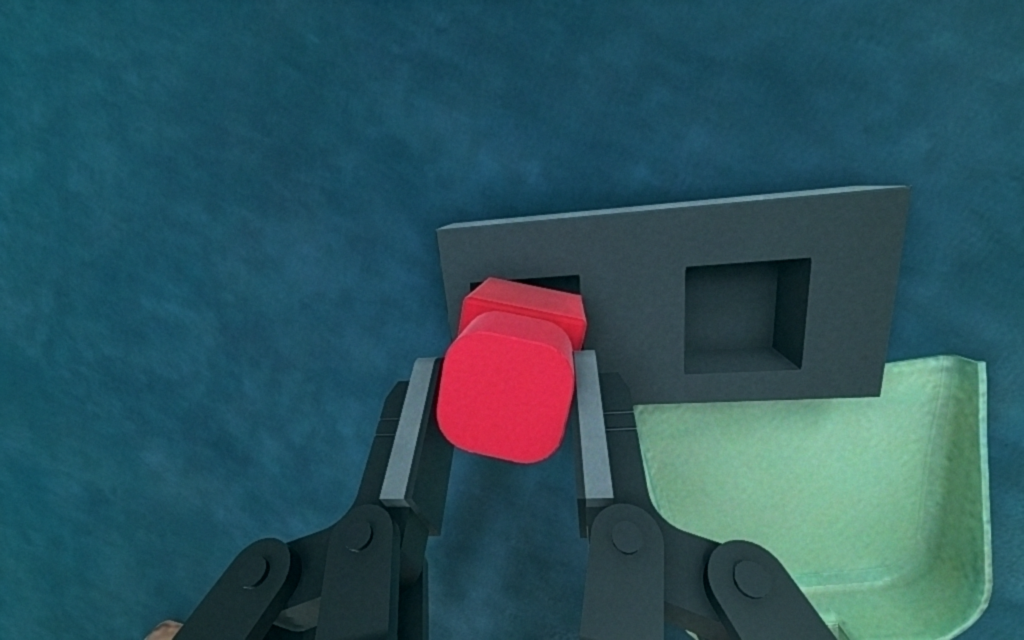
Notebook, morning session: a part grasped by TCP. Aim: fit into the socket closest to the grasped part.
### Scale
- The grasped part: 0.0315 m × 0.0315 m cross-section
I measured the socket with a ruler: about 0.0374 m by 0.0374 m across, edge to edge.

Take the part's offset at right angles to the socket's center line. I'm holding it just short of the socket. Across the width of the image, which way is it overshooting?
To the left.
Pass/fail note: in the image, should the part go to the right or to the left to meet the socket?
To the right
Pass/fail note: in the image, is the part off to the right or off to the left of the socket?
Off to the left
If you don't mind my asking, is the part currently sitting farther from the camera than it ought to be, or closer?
closer
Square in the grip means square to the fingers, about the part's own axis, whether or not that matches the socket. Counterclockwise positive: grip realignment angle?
+15°
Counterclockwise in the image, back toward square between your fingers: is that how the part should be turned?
Yes
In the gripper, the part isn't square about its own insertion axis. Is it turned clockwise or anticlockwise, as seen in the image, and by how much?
clockwise, 15°
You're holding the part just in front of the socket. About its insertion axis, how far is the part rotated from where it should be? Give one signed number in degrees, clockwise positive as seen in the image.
+15°
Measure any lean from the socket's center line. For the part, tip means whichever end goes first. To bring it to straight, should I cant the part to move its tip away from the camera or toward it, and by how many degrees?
Tip toward the camera, 4°
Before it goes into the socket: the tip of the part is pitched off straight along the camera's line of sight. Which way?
Away from the lens
